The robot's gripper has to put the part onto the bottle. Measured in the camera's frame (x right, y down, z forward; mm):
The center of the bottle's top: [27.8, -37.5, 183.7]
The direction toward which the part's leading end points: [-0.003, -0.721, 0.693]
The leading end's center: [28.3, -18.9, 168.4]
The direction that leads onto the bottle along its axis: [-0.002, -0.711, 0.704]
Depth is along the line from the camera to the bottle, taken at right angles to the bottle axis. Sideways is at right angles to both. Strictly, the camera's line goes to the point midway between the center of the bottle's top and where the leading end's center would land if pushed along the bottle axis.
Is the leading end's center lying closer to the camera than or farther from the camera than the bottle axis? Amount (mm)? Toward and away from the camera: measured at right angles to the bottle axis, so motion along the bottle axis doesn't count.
Farther, 2.3 mm
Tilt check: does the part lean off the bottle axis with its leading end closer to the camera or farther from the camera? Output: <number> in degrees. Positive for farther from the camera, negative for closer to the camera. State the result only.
-1
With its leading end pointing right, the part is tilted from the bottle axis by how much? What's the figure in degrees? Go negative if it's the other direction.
0
